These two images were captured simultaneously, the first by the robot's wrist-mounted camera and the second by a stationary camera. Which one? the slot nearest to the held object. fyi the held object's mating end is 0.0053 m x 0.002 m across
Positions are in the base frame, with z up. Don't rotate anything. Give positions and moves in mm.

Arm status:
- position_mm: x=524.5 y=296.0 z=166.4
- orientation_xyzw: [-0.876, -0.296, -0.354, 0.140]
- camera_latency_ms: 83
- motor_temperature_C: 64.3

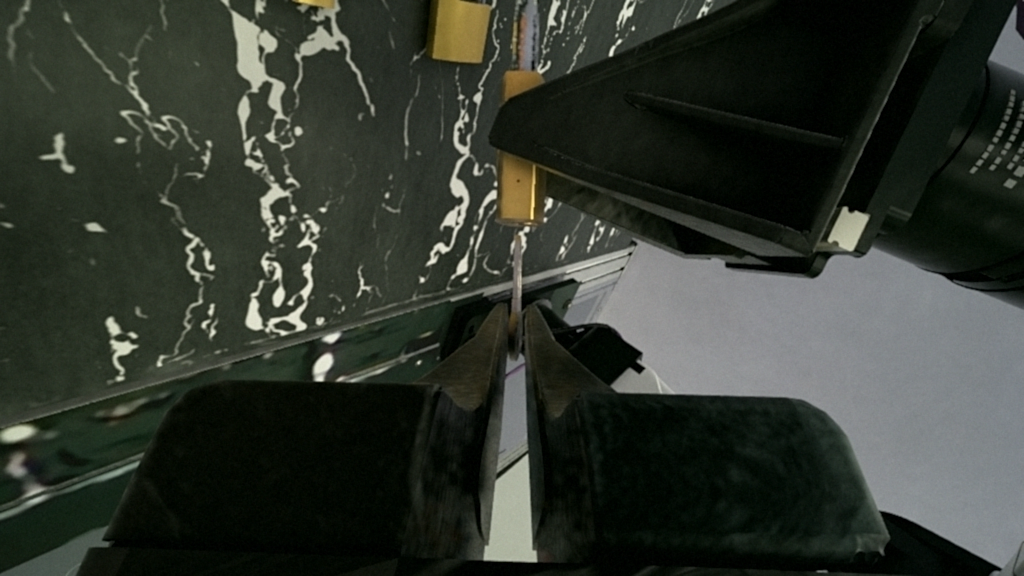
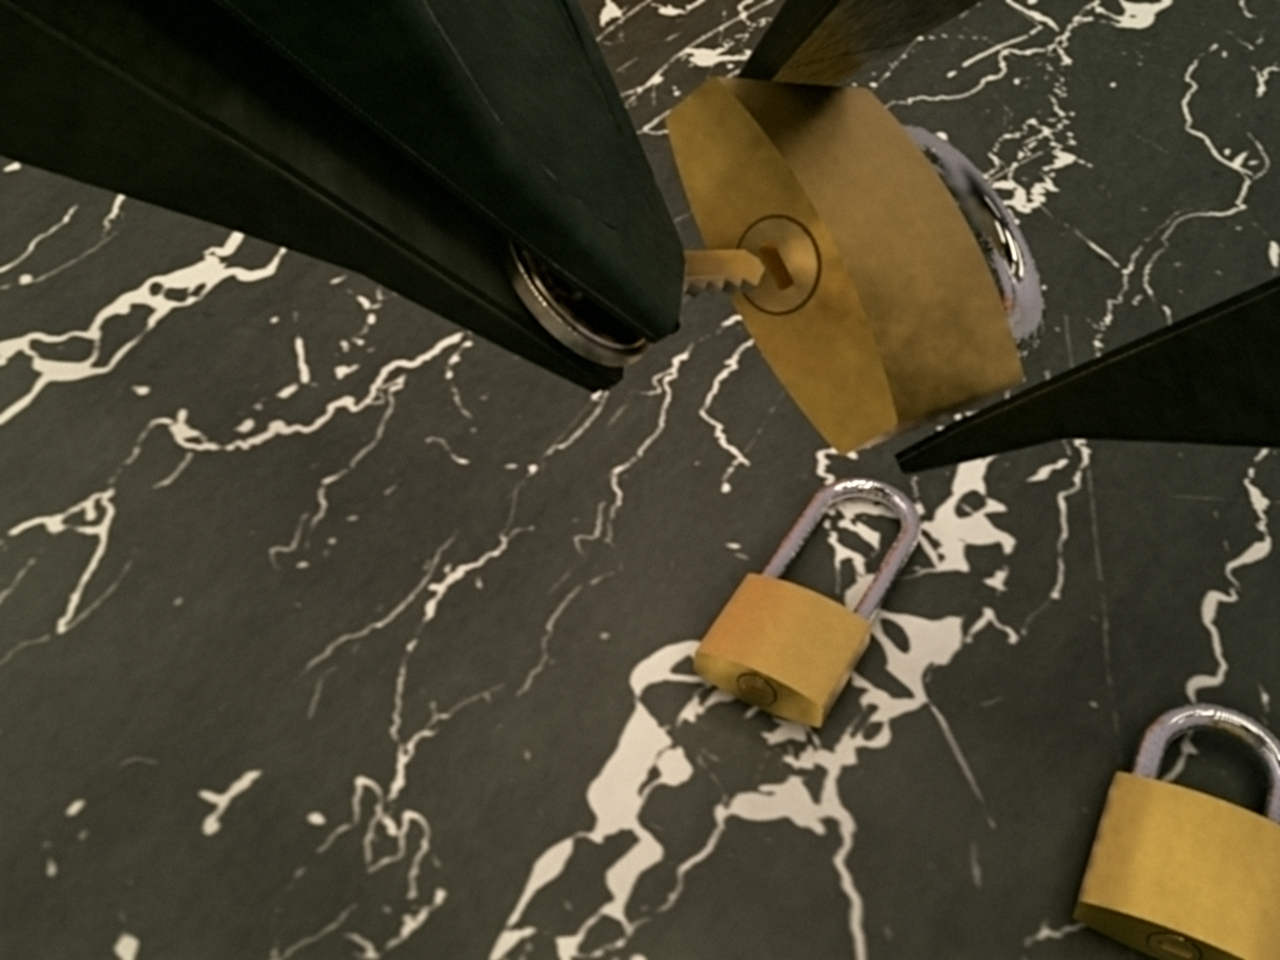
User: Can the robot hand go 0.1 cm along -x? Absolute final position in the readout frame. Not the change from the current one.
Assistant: x=523.5 y=296.0 z=166.4
